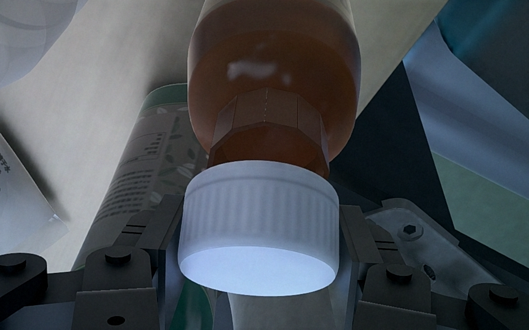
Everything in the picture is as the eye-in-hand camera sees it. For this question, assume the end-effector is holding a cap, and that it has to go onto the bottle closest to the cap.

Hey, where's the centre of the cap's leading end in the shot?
(262, 195)

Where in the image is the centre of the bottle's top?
(267, 173)

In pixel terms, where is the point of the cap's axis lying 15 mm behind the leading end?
(258, 250)

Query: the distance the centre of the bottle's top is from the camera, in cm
15.5 cm

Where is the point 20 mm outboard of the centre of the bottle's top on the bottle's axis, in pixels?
(263, 224)

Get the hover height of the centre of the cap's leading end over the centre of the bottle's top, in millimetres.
9.4

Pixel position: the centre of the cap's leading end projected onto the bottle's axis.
(265, 195)

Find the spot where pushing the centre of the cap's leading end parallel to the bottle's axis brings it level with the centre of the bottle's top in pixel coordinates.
(264, 172)

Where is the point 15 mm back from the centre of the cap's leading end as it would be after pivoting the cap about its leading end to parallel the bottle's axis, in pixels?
(259, 236)

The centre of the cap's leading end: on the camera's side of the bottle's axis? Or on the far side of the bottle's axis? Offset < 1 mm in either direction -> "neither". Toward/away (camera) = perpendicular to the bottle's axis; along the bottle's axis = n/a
neither

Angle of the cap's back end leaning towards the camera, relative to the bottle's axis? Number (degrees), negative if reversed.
-24.3

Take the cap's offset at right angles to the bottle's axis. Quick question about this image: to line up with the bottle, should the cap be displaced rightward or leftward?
It should be displaced rightward.

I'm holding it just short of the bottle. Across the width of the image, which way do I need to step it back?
To the right.
